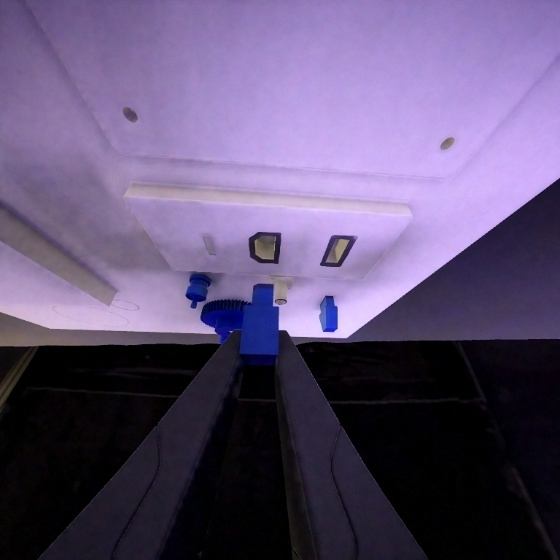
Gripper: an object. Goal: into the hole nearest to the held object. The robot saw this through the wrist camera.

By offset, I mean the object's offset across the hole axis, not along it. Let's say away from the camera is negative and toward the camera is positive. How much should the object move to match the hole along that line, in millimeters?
-2 mm
